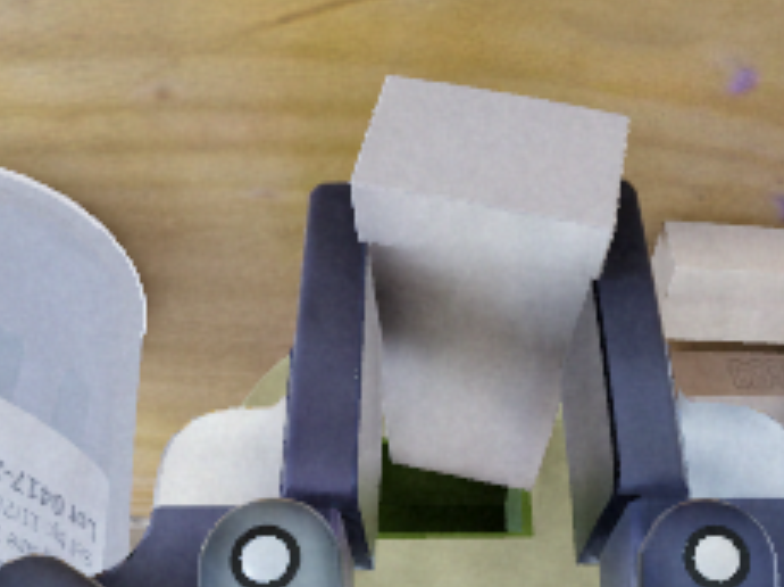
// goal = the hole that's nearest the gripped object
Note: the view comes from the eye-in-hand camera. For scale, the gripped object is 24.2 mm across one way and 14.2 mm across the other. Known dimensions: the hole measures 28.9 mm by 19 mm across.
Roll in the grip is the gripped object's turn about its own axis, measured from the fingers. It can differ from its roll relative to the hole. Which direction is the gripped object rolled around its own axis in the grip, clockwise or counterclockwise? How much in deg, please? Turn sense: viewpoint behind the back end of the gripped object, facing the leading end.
clockwise, 13°

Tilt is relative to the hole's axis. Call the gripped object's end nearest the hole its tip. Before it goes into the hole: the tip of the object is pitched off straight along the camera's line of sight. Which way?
Away from the lens

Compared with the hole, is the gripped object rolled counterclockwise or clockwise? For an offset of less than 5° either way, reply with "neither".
clockwise

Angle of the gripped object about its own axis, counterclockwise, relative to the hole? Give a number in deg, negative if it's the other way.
-13

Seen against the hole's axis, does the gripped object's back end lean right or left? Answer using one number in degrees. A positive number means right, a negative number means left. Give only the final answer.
-1

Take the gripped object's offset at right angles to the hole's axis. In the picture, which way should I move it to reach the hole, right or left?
left

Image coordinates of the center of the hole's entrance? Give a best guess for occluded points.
(442, 486)

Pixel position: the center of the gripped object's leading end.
(470, 438)

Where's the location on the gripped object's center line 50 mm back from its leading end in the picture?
(483, 285)

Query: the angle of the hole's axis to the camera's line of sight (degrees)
29°

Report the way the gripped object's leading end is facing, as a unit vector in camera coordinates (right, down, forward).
[0.00, 0.34, 0.94]

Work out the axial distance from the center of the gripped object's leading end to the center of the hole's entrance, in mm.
18 mm

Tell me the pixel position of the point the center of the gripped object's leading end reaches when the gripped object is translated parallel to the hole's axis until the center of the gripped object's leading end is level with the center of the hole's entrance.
(465, 488)
